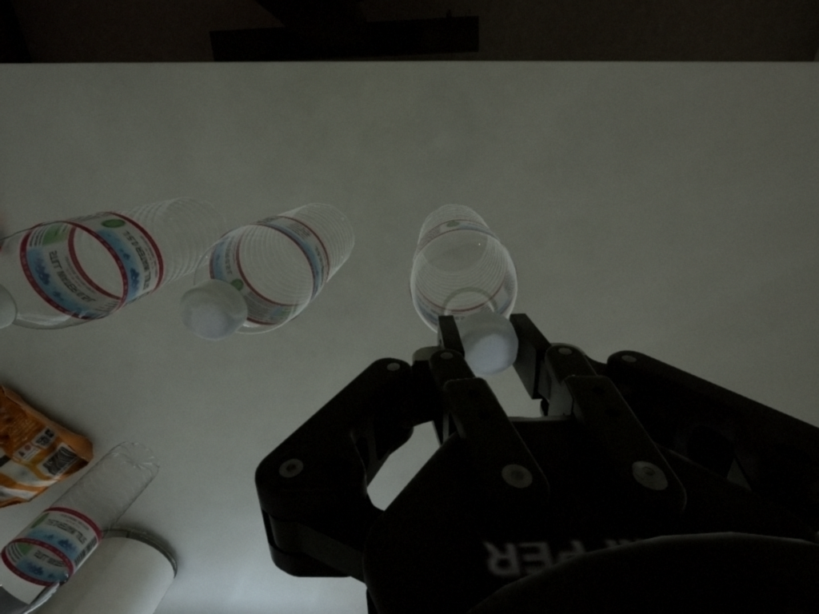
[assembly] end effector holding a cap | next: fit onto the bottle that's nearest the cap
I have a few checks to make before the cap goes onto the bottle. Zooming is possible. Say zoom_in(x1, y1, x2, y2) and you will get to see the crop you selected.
zoom_in(420, 250, 550, 380)
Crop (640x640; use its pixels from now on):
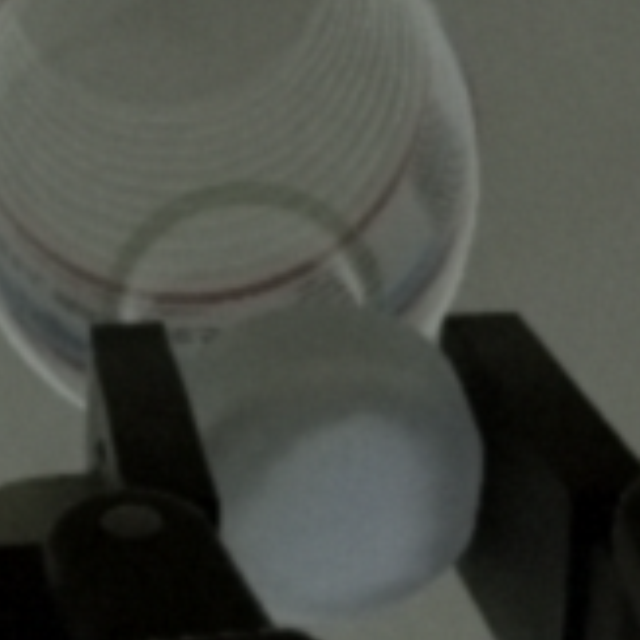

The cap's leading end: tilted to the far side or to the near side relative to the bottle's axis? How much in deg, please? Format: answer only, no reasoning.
8° to the near side

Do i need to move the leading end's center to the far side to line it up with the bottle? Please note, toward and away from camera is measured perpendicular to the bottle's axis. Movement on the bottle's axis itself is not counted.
No

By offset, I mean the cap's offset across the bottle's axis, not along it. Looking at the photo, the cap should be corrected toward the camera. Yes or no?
Yes

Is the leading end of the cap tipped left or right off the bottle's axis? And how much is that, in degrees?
1° left
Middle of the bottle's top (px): (252, 363)
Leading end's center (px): (307, 431)
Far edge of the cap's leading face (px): (336, 549)
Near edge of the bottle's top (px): (223, 252)
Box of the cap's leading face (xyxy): [153, 298, 463, 553]
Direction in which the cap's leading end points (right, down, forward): [-0.01, -0.50, 0.86]
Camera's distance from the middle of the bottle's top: 17.0 cm
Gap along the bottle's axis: 3.3 mm
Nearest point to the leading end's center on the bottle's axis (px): (256, 378)
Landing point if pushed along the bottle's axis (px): (303, 415)
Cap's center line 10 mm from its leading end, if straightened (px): (322, 485)
